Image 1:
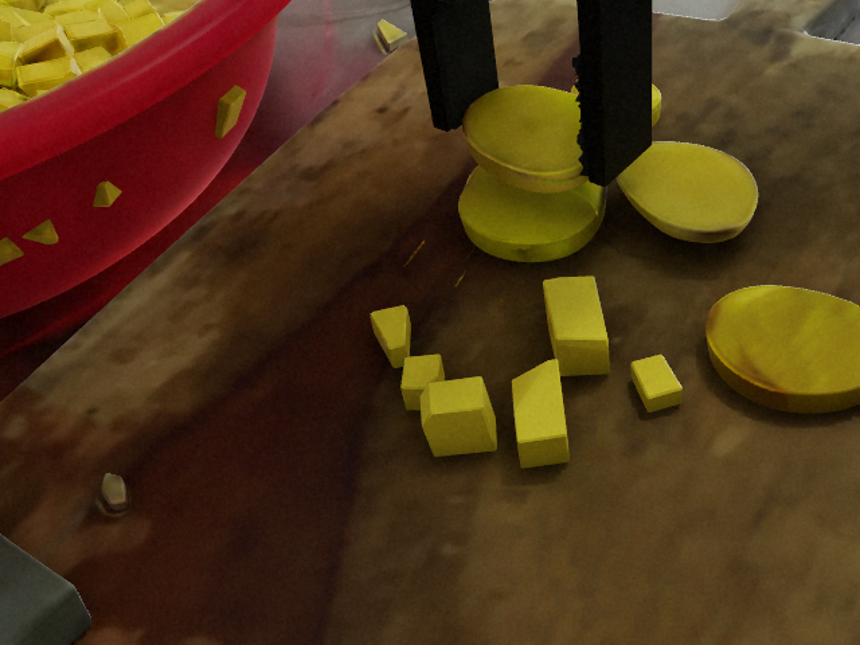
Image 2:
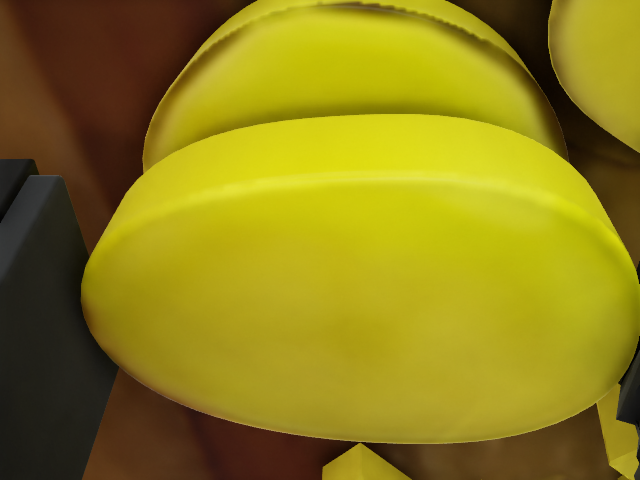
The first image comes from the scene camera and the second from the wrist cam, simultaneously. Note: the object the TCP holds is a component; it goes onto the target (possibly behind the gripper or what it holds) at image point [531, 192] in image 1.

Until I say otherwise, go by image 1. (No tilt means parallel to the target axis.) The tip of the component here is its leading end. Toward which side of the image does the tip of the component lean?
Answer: Right
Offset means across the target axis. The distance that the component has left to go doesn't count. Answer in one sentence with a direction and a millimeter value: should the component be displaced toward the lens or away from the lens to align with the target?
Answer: It should be displaced 3.9 mm toward the lens.
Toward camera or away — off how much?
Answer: 3.9 mm away from the camera.
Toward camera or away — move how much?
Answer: 3.9 mm toward the camera.
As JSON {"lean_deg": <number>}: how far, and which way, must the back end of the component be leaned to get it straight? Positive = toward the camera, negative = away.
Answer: {"lean_deg": -4}
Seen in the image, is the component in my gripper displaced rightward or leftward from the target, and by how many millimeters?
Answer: Rightward, 3.5 mm
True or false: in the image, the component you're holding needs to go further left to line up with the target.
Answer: True
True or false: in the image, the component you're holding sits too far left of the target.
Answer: False
